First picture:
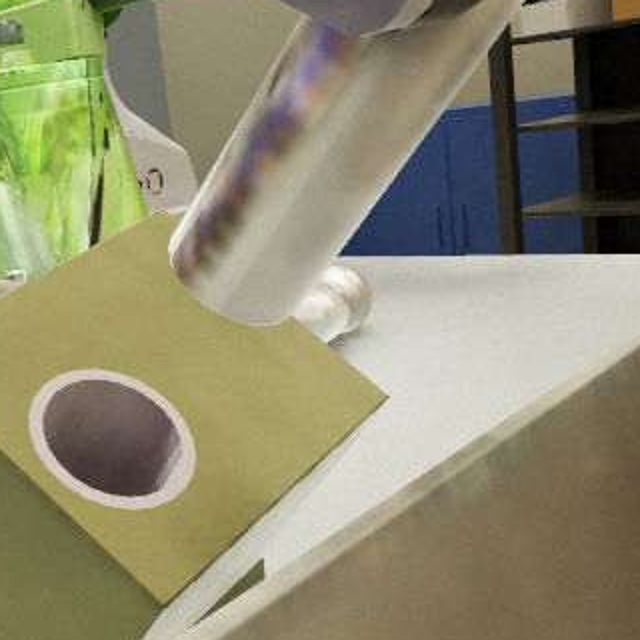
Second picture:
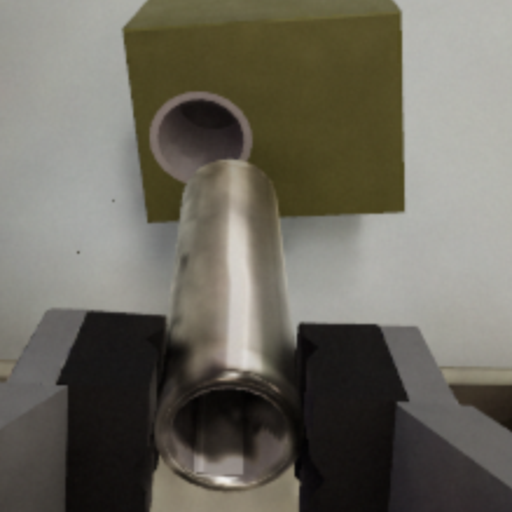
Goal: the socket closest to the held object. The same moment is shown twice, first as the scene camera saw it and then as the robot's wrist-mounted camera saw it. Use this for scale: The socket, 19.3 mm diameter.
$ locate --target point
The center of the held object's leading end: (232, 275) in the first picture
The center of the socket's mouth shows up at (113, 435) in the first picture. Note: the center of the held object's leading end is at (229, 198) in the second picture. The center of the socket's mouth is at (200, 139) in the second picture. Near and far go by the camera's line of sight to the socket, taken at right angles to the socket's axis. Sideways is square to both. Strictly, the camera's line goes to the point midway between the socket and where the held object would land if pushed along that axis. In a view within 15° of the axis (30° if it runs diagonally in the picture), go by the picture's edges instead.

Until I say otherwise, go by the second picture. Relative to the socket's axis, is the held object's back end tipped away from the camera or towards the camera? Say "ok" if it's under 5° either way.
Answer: ok
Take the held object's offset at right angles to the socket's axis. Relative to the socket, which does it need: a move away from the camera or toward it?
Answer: away
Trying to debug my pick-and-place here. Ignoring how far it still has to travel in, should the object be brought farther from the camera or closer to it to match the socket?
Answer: Farther
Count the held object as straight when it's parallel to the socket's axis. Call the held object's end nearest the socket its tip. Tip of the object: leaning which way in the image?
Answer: Left
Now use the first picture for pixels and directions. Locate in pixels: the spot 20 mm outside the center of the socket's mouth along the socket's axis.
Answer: (171, 331)
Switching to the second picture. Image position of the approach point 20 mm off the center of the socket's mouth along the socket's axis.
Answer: (189, 183)
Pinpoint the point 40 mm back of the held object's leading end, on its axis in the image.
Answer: (228, 369)
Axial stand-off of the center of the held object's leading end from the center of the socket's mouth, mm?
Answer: 25.7 mm
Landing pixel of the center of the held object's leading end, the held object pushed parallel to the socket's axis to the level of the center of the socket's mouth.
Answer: (237, 139)
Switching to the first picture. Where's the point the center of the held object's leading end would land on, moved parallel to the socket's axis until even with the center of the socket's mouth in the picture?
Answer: (153, 411)
